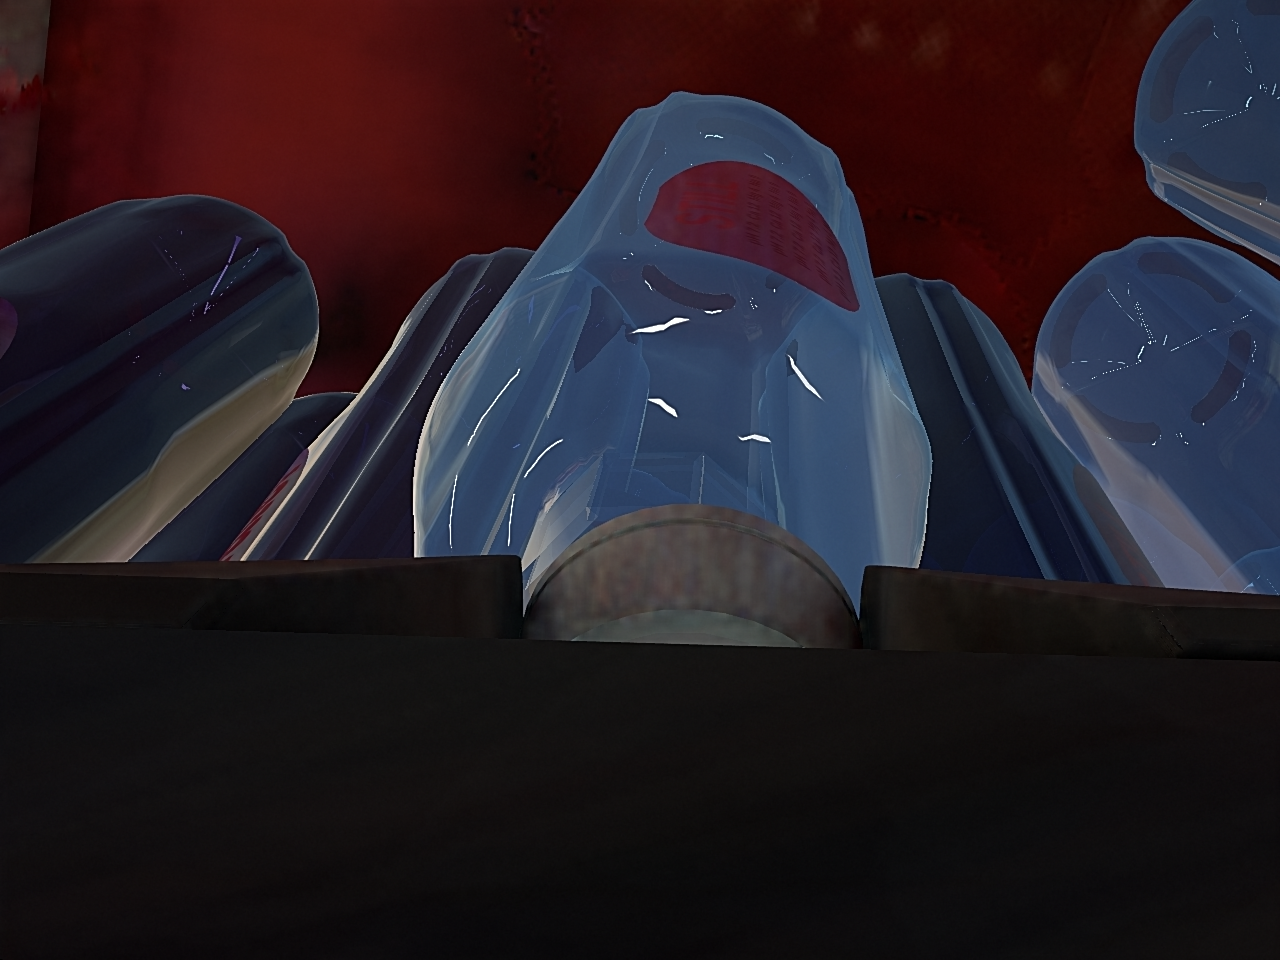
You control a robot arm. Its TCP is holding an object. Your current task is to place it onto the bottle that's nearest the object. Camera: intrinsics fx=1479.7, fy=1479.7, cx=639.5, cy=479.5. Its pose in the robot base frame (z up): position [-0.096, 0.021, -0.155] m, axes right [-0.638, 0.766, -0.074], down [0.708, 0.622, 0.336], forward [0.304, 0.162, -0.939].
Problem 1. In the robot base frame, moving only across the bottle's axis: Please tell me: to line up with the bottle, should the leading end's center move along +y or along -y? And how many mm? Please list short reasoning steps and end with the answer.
Move right ≈ -4.3 mm, along [-0.55, 0.83, 0.00]
Move to the far side ≈ -1.2 mm, along [0.83, 0.55, 0.00]
y: -4.3 × 0.83 + -1.2 × 0.55 = -4.2 mm
=> -y, 4.2 mm

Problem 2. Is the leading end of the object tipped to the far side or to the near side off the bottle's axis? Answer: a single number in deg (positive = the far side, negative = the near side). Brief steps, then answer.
Leading end at (690, 658)
10 mm back along its center line: (687, 716)
If it were straight, that would be at (685, 710)
The difference has a component of 5.7 px to the far side
At about 10.17 px/mm, that's 5.7 / 10.17 = 0.6 mm
Its rear end leans asin(0.6 / 10) = 3° that way, so its leading end points to the near side
=> -3

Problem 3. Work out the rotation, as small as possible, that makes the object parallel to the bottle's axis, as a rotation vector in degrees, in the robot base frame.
[3, -2, 0]

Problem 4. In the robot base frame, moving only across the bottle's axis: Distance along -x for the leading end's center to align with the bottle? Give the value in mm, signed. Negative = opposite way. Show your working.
Move right ≈ -4.3 mm, along [-0.55, 0.83, 0.00]
Move to the far side ≈ -1.2 mm, along [0.83, 0.55, 0.00]
x: -4.3 × -0.55 + -1.2 × 0.83 = 1.4 mm
=> -1.4

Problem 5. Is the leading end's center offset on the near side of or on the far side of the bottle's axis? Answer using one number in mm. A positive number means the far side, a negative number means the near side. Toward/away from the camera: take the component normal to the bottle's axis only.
1.2

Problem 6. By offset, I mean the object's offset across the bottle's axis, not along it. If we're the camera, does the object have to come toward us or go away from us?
toward us

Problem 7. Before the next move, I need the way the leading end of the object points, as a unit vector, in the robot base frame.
[-0.03, -0.05, -1.00]

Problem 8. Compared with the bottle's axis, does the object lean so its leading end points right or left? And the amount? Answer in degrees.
Left, 1 degree

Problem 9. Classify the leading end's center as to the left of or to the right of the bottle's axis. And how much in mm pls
Right, 4.3 mm

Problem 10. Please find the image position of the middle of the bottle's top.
(647, 630)

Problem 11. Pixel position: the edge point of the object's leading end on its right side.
(861, 679)

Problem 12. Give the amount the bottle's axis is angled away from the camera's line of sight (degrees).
26 degrees

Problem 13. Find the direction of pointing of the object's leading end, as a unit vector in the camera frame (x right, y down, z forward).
[0.05, -0.39, 0.92]

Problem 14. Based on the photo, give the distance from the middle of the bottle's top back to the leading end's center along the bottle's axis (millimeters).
2.4 mm

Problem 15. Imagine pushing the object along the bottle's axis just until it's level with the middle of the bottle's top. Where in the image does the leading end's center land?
(691, 647)
